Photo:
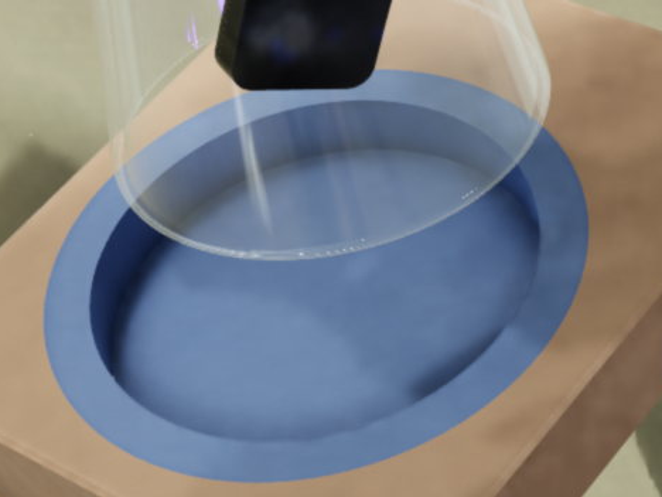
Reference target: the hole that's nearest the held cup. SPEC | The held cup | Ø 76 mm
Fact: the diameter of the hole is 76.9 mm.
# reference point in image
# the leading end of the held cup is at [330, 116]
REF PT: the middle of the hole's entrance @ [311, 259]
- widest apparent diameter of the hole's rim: 462 px
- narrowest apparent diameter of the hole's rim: 322 px
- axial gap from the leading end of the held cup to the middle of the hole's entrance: 8.2 mm
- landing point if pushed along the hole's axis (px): [341, 150]

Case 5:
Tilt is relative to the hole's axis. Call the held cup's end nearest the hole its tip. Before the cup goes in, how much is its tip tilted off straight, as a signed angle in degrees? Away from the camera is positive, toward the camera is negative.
-5°

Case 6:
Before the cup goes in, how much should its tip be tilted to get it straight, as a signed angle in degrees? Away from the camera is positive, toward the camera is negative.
+5°
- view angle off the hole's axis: 46°

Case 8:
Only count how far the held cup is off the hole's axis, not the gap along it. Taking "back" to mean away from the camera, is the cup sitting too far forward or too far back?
too far back

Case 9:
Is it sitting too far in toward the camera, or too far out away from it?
Too far out away from it
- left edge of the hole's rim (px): [91, 332]
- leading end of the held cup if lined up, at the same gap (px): [299, 225]

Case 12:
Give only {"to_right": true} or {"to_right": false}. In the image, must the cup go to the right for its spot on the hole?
{"to_right": false}

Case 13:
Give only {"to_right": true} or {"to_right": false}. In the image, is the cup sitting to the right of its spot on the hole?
{"to_right": true}
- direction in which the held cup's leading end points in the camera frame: [0.17, 0.71, 0.69]
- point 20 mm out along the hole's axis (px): [282, 174]
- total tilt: 6°
